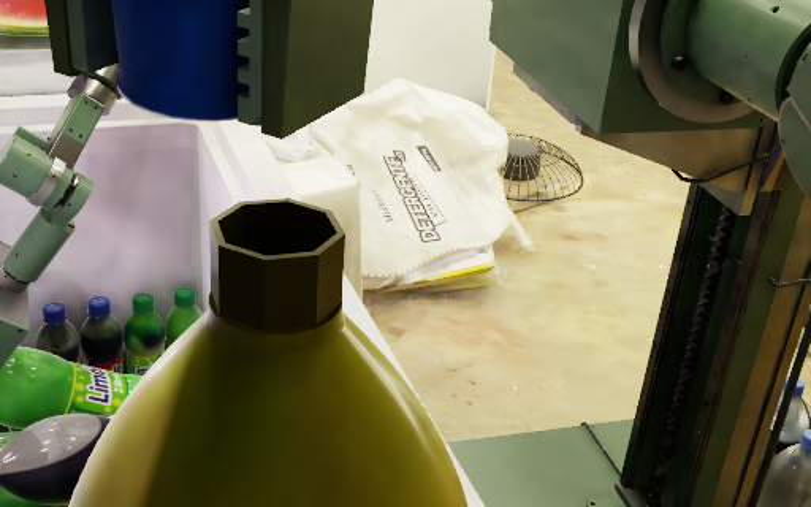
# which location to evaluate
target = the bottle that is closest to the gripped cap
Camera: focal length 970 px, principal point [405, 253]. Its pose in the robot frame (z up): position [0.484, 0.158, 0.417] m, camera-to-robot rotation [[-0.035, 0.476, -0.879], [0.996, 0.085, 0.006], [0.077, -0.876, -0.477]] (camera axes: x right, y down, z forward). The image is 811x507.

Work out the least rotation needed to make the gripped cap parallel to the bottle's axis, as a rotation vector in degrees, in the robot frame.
[-2, -6, 0]

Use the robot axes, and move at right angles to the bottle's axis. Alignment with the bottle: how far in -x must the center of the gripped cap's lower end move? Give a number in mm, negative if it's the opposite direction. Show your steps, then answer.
Move right ≈ 10.2 mm, along [-0.17, 0.98, 0.00]
Move away from the camera ≈ 8.9 mm, along [-0.98, -0.17, 0.00]
x: 10.2 × -0.17 + 8.9 × -0.98 = -10.5 mm
Answer: 10.5

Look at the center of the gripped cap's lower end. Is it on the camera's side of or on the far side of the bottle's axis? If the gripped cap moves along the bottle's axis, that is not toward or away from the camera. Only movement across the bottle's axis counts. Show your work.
Bottom at [218, 76], bottle at [278, 227]
Gap along the axis ≈ 31.8 mm
Pushed straight on, it lands at [221, 250]
Its miss has a component of 23.1 px towards the camera
Scale that way ≈ 2.6 px/mm
Offset = 23.1 / 2.6 = 8.9 mm
Answer: Camera's side

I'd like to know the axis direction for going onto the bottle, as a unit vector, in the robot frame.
[0.00, 0.00, -1.00]

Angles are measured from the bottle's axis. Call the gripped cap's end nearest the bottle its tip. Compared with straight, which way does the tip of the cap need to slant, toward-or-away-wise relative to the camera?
Toward the camera

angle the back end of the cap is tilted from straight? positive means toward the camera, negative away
+6°

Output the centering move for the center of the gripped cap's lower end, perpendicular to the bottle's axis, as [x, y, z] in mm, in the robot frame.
[-10.5, 8.5, 0.0]

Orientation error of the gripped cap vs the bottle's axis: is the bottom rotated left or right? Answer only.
Right

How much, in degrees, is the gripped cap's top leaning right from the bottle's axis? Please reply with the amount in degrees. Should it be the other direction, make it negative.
-3
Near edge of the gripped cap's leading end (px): [216, 121]
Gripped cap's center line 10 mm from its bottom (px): [213, 16]
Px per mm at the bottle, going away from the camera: 2.5
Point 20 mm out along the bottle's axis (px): [279, 126]
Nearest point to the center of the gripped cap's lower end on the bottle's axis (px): [280, 61]
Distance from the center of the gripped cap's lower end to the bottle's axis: 13.5 mm
